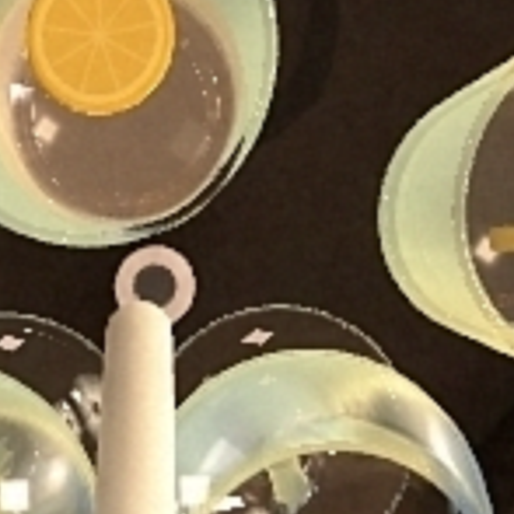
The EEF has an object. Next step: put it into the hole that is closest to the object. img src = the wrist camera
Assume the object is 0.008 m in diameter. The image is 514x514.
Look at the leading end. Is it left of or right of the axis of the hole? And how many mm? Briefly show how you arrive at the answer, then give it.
Leading end at (139, 333), hole at (154, 287)
Gap along the axis ≈ 203.0 mm
Pushed straight in, it lands at (151, 294)
Its miss has a component of 2.6 px left
Scale that way ≈ 4.65 px/mm
Offset = 2.6 / 4.65 = 0.6 mm
Answer: Left, 0.6 mm

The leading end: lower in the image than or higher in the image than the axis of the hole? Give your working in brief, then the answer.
Leading end at (139, 333), hole at (154, 287)
Gap along the axis ≈ 203.0 mm
Pushed straight in, it lands at (151, 294)
Its miss has a component of 7.3 px down in the image
Scale that way ≈ 4.78 px/mm
Offset = 7.3 / 4.78 = 1.5 mm
Answer: Lower

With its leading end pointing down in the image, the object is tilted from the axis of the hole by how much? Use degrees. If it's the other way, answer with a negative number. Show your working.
Leading end at (139, 333)
50 mm back along its center line: (135, 475)
If it were straight, that would be at (132, 354)
The difference has a component of 122.8 px down in the image
At about 10.14 px/mm, that's 122.8 / 10.14 = 12.1 mm
Its tail end leans asin(12.1 / 50) = 14° that way, so its leading end points up in the image
Answer: -14
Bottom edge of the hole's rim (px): (154, 310)
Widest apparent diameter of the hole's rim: 47 px
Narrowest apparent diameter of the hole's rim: 44 px
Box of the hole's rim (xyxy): [131, 264, 177, 309]
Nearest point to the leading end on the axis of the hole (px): (143, 320)
